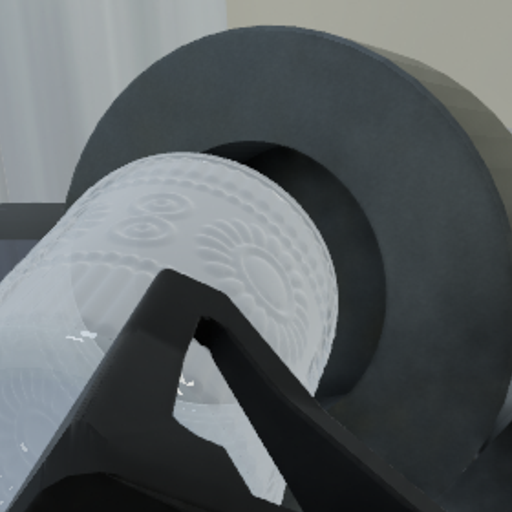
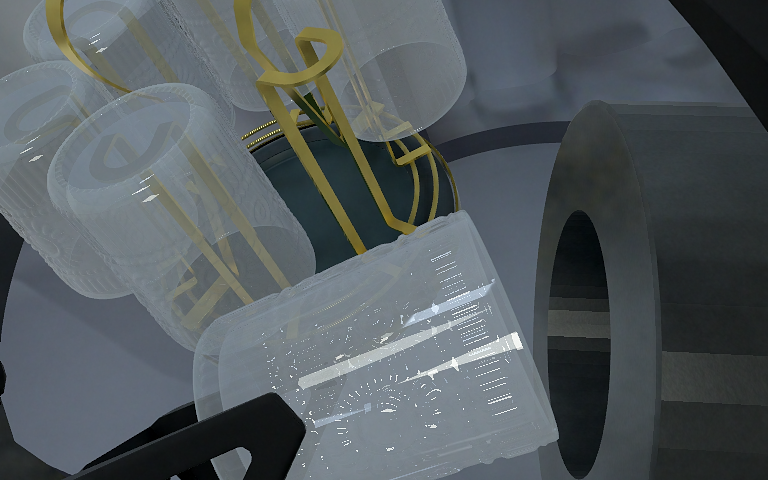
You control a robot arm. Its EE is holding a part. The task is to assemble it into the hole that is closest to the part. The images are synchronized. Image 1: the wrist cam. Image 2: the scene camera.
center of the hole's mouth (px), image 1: (248, 282)
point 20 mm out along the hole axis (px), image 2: (508, 337)
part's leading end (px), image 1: (194, 287)
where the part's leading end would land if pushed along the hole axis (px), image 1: (230, 279)
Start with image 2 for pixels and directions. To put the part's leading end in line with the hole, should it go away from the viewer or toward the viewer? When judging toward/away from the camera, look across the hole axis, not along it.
toward
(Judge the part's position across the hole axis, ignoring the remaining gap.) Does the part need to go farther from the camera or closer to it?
Closer to the camera, by 3 mm.
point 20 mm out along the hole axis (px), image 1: (212, 291)
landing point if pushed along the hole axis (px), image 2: (570, 322)
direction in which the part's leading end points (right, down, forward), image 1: [0.29, -0.30, 0.91]
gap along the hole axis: 20 mm
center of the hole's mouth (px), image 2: (572, 340)
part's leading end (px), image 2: (509, 320)
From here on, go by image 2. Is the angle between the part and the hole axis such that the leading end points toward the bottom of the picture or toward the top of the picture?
up
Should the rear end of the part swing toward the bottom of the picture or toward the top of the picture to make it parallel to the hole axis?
up
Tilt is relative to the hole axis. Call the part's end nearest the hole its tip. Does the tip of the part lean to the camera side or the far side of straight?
It leans to the camera side, by 5°.
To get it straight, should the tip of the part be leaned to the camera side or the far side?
Lean it 5° to the far side.
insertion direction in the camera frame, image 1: [0.58, -0.02, 0.81]
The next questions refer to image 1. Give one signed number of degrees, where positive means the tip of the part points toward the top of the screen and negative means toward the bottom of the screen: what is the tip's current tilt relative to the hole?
20
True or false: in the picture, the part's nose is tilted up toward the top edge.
True
